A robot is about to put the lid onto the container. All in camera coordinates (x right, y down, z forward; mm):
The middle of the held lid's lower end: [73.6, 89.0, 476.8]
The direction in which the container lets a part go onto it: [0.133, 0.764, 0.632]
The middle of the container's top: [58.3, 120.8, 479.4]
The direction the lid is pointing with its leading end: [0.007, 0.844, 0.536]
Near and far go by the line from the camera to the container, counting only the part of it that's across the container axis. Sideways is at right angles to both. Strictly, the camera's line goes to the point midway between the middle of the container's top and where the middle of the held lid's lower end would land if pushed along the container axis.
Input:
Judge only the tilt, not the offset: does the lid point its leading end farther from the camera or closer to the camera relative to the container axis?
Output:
closer
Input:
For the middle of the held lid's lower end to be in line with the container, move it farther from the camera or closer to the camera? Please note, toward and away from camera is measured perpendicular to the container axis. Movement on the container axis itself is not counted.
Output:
closer
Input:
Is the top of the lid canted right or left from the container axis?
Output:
right
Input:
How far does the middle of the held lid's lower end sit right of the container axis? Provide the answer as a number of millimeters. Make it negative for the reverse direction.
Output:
+17.8
